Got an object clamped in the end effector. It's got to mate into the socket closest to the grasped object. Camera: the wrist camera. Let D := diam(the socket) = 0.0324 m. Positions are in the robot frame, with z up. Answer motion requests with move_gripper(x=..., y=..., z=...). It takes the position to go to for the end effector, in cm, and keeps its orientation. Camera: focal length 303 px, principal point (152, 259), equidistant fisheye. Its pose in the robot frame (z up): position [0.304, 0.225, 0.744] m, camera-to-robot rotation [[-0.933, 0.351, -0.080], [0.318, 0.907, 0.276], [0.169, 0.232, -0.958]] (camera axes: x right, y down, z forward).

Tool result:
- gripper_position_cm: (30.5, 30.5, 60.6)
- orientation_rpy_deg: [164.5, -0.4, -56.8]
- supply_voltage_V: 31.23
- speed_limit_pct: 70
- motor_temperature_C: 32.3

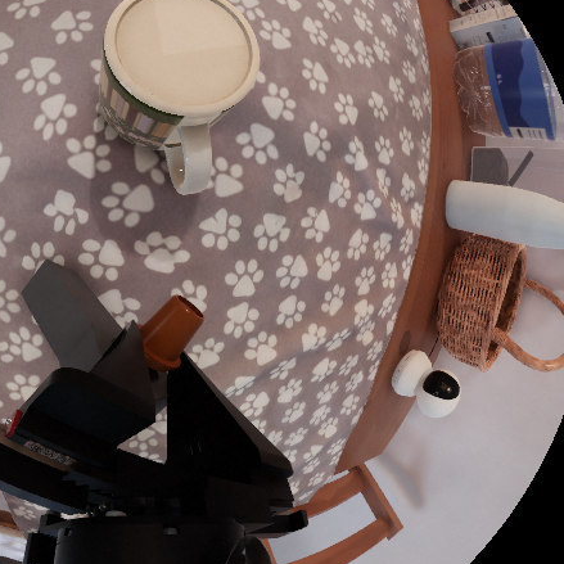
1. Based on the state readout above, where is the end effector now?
(30.5, 30.5, 60.6)
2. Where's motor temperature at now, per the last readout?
32.3 C
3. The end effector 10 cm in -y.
move_gripper(x=30.5, y=20.5, z=60.6)
